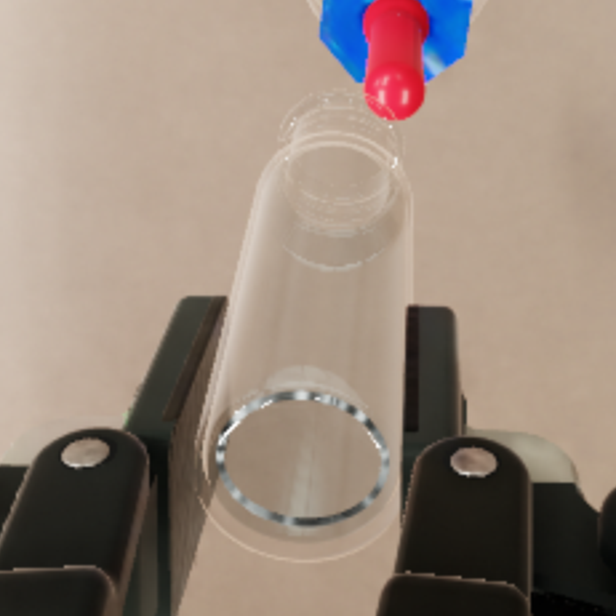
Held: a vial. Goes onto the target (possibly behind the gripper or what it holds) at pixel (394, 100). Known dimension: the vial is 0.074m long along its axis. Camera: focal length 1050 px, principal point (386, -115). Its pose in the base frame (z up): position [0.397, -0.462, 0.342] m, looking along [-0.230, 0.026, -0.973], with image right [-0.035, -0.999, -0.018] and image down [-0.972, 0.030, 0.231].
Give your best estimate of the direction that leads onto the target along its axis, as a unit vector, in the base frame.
[0.00, 0.00, -1.00]
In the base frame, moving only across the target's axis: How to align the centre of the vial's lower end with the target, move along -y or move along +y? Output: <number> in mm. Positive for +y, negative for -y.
-9.7
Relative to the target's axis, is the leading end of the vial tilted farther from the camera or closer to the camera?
closer
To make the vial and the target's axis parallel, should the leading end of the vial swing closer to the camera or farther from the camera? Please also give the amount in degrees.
farther, 6°
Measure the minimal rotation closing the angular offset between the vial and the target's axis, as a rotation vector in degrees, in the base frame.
[1, 6, 0]
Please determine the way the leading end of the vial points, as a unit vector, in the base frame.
[0.10, -0.01, -1.00]
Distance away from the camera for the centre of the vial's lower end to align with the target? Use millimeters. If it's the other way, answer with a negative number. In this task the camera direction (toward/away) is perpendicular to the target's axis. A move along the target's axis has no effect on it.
-1.6
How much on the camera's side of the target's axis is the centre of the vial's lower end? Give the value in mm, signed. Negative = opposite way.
-1.6
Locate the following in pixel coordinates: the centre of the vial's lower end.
(341, 141)
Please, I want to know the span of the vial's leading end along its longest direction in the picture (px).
125 px
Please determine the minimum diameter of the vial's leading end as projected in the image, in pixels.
108 px
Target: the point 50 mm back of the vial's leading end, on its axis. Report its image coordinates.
(317, 338)
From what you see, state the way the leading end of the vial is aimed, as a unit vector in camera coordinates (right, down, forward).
[0.03, -0.32, 0.95]
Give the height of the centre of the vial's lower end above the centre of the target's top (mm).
16.0 mm
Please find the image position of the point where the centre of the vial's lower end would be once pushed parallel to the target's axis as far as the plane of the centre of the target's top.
(346, 104)
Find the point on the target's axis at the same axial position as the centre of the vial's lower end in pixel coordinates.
(393, 137)
